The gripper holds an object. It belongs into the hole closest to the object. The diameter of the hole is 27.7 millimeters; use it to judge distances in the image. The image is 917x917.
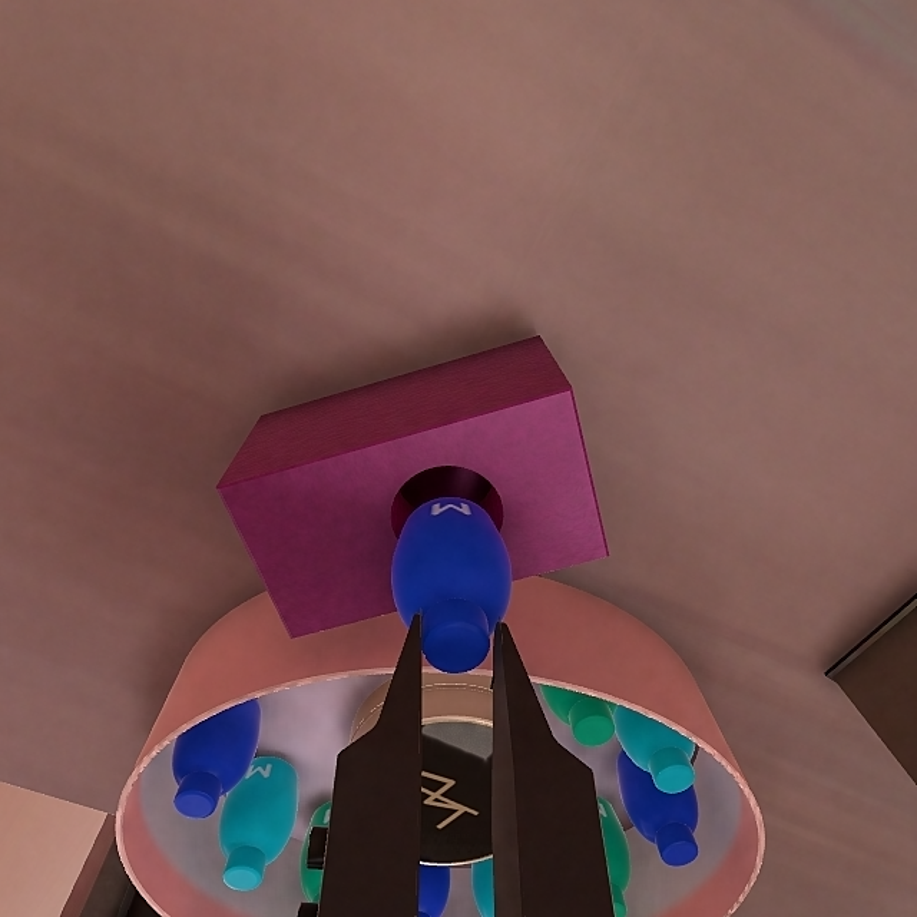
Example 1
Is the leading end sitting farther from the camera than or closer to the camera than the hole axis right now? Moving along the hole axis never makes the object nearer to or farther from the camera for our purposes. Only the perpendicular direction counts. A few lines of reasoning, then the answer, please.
Leading end at (448, 536), hole at (447, 516)
Gap along the axis ≈ 1.2 mm
Pushed straight in, it lands at (448, 533)
Its miss has a component of 16.9 px farther from the camera
Scale that way ≈ 3.5 px/mm
Offset = 16.9 / 3.5 = 4.8 mm
Answer: Farther
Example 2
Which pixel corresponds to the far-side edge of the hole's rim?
(450, 564)
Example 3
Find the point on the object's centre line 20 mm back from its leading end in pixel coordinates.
(452, 584)
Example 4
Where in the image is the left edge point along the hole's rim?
(390, 520)
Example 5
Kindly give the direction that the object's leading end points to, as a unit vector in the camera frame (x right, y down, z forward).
[-0.05, -0.42, 0.90]
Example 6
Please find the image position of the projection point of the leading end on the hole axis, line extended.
(447, 519)
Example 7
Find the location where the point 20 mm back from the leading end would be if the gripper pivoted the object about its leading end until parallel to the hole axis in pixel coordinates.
(451, 583)
